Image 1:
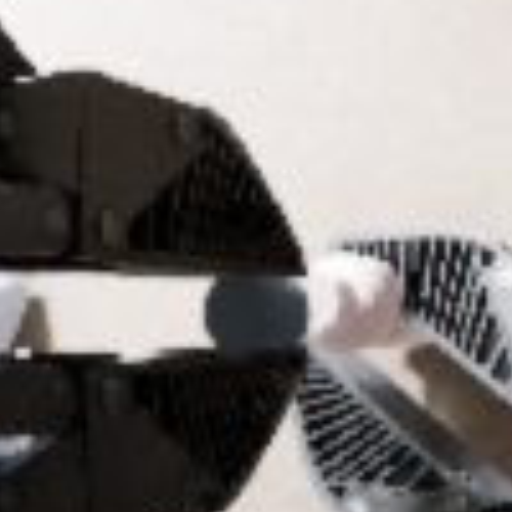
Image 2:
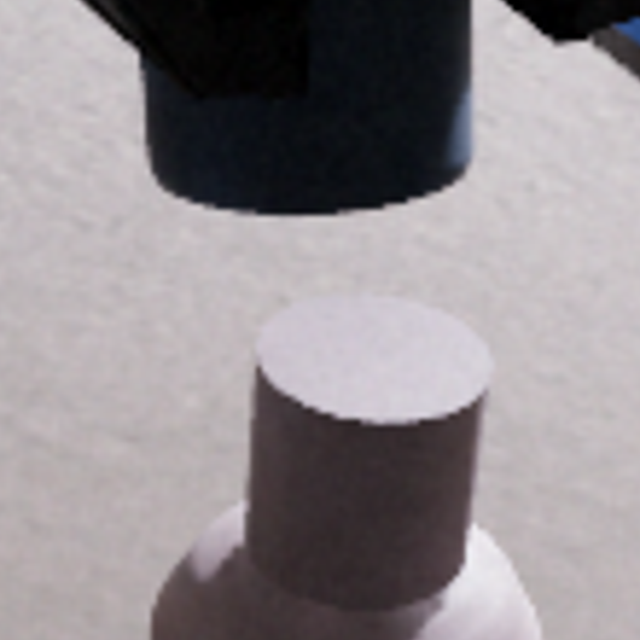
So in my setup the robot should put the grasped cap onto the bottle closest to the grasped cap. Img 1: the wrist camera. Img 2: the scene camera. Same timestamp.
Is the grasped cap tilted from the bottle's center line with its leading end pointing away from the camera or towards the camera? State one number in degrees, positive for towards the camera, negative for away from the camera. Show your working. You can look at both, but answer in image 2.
If it were straight, the grasped cap would be seen about 62° from end-on
It's seen about 75° from end-on
Its tail end leans 75 - 62 = 13° away from the camera, so its leading end points towards the camera
So: 13

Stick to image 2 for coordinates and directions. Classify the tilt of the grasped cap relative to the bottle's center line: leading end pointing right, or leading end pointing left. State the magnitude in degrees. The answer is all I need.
right, 7°

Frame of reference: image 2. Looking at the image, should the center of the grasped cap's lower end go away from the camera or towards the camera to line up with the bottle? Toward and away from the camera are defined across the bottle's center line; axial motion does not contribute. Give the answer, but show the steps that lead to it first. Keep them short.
Image 2: leading end at (312, 176), bottle at (374, 355)
Image 1: leading end at (281, 313), bottle at (312, 301)
Let g be the gap along the axis, d the offset away from image 2's camera, and s the offset to the right in image 2
s ≈ -3.6 mm
In image 2 it looks 7.9 mm out along the axis: 0.85 g + 0.52 d + 0.01 s = 7.9
In image 1 it looks 6.0 mm out along the axis: 0.38 g + 0.82 d - 0.43 s = 6.0
Solving: g = 8.4 mm, d = 1.5 mm
So: towards

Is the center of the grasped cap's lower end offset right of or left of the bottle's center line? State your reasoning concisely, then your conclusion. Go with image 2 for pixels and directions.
Leading end at (312, 176), bottle at (374, 355)
Gap along the axis ≈ 8.3 mm
Pushed straight on, it lands at (301, 330)
Its miss has a component of 74.3 px left
Scale that way ≈ 20.62 px/mm
Offset = 74.3 / 20.62 = 3.6 mm
So: left
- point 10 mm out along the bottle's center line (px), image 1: (292, 301)
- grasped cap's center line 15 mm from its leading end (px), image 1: (231, 312)
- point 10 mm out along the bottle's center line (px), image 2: (391, 165)
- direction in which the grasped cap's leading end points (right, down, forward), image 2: [0.03, 0.86, 0.50]
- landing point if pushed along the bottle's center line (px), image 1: (297, 313)

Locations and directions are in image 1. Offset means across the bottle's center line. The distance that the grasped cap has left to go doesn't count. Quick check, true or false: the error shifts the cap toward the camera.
False

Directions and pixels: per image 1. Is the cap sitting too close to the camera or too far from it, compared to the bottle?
Too far

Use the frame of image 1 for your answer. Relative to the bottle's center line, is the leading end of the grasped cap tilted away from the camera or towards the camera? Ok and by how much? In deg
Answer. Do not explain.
towards, 14°

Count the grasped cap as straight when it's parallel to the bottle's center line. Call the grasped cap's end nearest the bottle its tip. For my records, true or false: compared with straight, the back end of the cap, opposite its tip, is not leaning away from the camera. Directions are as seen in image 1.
False
